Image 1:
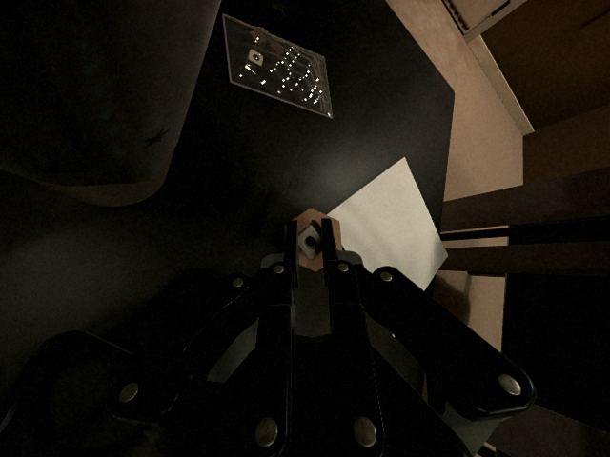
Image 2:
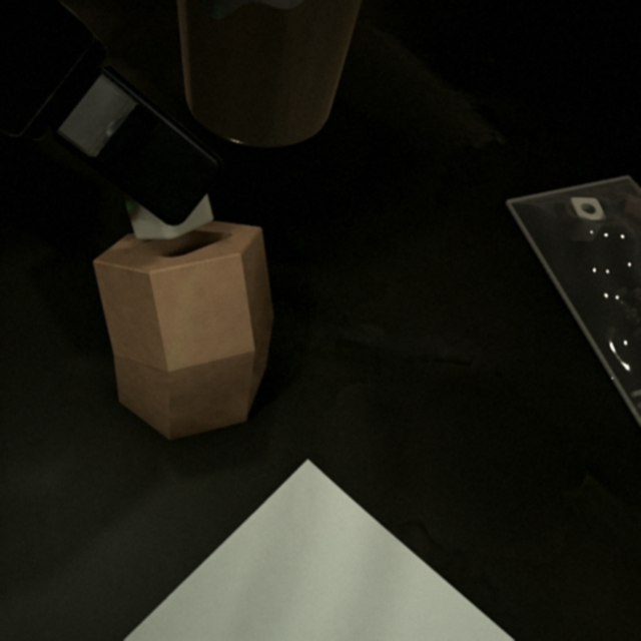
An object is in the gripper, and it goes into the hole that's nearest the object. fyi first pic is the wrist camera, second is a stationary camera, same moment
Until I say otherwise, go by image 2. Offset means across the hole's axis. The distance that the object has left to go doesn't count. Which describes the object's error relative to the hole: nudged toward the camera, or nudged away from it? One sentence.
It's nudged away from the camera.
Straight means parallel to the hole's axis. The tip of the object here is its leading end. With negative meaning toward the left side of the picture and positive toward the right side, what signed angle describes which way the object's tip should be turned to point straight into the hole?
-5°
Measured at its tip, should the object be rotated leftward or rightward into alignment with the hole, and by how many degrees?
Leftward, 5°
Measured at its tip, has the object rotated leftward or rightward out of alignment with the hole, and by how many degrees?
Rightward, 5°
